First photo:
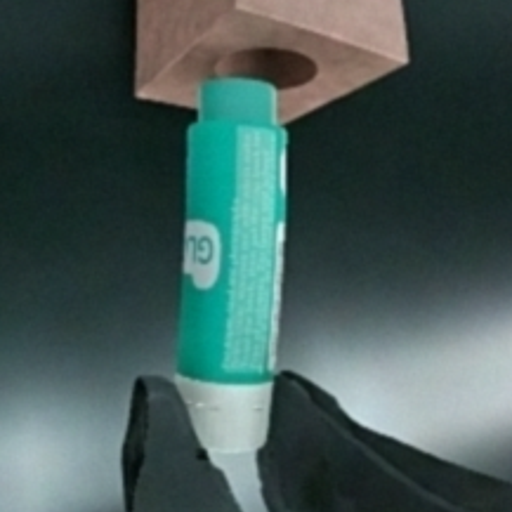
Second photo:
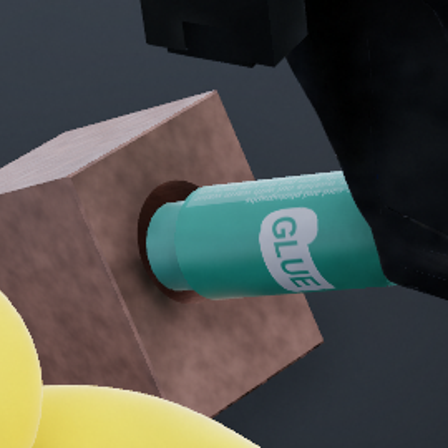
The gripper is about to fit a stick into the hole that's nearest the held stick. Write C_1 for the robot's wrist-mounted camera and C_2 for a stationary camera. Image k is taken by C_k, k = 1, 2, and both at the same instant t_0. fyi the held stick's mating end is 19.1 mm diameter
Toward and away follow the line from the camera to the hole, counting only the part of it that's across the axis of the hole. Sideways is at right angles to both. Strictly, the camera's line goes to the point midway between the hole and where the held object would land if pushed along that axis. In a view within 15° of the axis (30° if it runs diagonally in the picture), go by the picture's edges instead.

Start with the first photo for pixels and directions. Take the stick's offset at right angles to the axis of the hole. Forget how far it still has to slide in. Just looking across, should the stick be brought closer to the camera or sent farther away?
farther away
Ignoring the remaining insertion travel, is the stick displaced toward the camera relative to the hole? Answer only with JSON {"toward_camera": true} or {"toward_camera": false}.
{"toward_camera": true}
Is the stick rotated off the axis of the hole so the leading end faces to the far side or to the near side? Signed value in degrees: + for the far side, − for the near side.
-7.6
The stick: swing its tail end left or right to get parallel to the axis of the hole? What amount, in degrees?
0.4 degrees right
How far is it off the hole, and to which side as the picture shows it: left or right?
6 mm to the left
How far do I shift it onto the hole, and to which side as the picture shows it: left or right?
6 mm to the right
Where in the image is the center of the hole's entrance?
(266, 70)
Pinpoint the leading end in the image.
(237, 88)
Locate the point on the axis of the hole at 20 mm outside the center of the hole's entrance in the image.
(268, 163)
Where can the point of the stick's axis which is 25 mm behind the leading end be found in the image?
(235, 216)
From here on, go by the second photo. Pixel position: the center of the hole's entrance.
(184, 241)
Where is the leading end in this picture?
(176, 246)
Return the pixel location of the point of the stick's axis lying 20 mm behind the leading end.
(266, 237)
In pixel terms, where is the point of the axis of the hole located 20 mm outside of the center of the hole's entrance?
(264, 223)
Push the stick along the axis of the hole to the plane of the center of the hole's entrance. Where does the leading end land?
(151, 252)
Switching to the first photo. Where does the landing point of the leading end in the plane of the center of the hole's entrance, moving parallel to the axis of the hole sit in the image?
(236, 59)
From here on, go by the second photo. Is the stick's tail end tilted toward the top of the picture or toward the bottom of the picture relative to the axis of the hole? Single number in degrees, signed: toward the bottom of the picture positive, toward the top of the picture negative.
5.7
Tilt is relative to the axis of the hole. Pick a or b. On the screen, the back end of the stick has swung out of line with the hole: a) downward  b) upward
a
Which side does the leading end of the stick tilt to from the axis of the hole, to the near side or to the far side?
Near side
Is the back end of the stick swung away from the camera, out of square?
Yes
